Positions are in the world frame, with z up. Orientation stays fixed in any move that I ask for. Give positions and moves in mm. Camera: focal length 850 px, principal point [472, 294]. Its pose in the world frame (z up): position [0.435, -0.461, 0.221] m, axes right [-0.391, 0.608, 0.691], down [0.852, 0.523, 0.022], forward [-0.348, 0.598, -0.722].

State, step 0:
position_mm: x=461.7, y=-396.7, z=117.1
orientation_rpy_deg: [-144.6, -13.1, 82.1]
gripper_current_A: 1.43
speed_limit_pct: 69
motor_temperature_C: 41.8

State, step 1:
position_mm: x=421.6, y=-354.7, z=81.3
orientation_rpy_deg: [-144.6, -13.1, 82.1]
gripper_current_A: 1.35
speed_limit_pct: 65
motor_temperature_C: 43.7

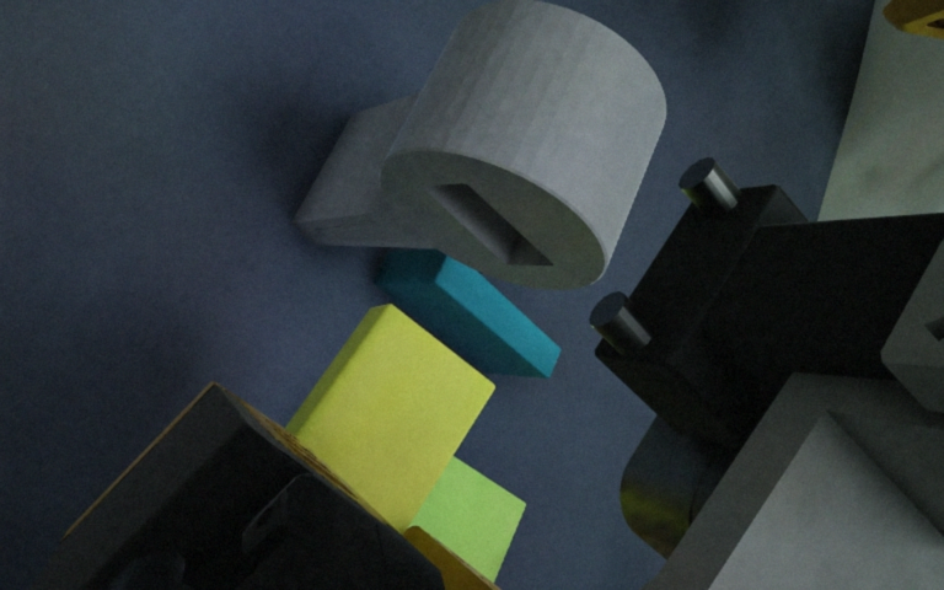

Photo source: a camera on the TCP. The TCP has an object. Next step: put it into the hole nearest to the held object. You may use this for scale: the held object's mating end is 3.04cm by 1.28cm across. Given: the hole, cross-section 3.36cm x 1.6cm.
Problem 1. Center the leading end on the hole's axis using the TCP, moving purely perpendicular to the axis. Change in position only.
x=0.0, y=1.3, z=-1.6

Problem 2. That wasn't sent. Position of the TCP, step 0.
x=461.7, y=-396.7, z=117.1

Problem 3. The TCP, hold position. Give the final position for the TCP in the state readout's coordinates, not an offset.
x=421.6, y=-354.7, z=81.3
